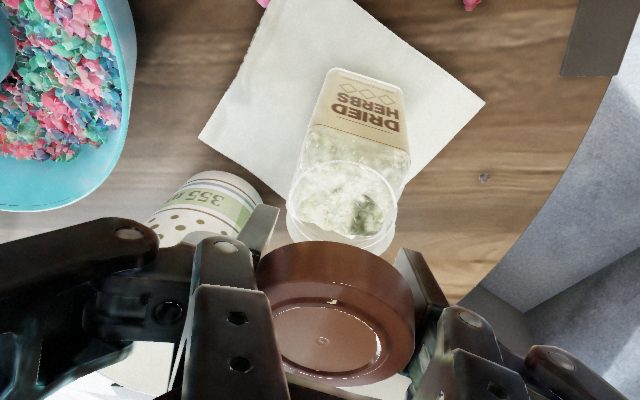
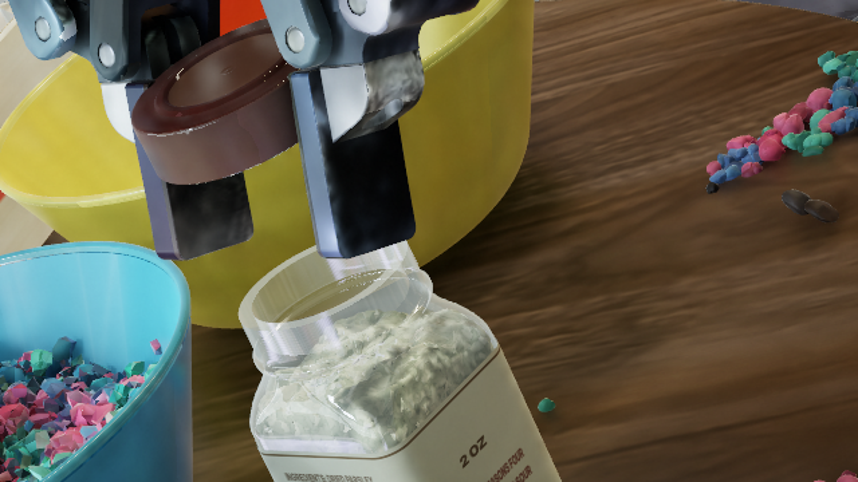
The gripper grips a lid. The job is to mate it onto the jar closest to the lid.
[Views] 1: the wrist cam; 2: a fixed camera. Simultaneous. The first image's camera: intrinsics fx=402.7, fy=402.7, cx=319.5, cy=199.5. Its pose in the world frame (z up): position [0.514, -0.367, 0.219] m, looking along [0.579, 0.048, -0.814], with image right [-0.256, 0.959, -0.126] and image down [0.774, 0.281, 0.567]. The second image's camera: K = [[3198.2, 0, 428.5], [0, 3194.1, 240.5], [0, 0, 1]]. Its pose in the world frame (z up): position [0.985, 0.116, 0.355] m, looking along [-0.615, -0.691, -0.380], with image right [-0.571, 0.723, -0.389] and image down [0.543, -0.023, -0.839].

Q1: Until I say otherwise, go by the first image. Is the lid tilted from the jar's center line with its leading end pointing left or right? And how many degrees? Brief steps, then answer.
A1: Leading end at [329, 301]
10 mm back along its center line: [323, 333]
If it were straight, that would be at [324, 332]
The difference has a component of 0.6 px left
At about 4.0 px/mm, that's 0.6 / 4.0 = 0.2 mm
Its tail end leans asin(0.2 / 10) = 1° that way, so its leading end points right
Final answer: 1° right
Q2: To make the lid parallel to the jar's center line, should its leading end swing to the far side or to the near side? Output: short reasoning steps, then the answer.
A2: Leading end at [329, 301]
10 mm back along its center line: [323, 333]
If it were straight, that would be at [324, 332]
The difference has a component of 1.1 px to the far side
At about 2.51 px/mm, that's 1.1 / 2.51 = 0.4 mm
Its tail end leans asin(0.4 / 10) = 2° that way, so its leading end points to the near side
Final answer: Far side
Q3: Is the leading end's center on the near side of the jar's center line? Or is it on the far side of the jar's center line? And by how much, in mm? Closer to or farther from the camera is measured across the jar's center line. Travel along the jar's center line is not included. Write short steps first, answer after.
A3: The first image: leading end at [329, 301], jar at [339, 226]
The second image: leading end at [255, 122], jar at [322, 279]
Let g be the gap along the axis, d the offset away from the first image's camera, and s the offset to the right in the first image
s ≈ -0.2 mm
In the first image it looks 20.5 mm out along the axis: 0.62 g + 0.78 d = 20.5
In the second image it looks 34.2 mm out along the axis: 0.93 g - 0.29 d - 0.24 s = 34.2
Solving: g = 36.0 mm, d = -2.3 mm
Final answer: 2.3 mm to the near side
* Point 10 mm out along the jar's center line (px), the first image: [337, 245]
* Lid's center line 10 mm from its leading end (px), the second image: [233, 80]
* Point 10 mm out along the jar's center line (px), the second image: [302, 238]
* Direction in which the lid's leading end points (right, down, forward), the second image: [0.42, 0.81, 0.40]
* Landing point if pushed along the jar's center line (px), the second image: [328, 272]
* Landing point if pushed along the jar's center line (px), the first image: [340, 220]
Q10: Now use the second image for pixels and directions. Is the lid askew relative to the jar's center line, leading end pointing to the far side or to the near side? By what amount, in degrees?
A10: 1° to the far side
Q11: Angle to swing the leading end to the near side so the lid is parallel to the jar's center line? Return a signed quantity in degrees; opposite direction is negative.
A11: 1
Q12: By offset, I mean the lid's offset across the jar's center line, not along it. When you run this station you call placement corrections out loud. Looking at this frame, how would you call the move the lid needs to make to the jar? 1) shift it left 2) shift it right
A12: 1
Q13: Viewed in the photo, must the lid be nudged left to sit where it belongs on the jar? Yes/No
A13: Yes
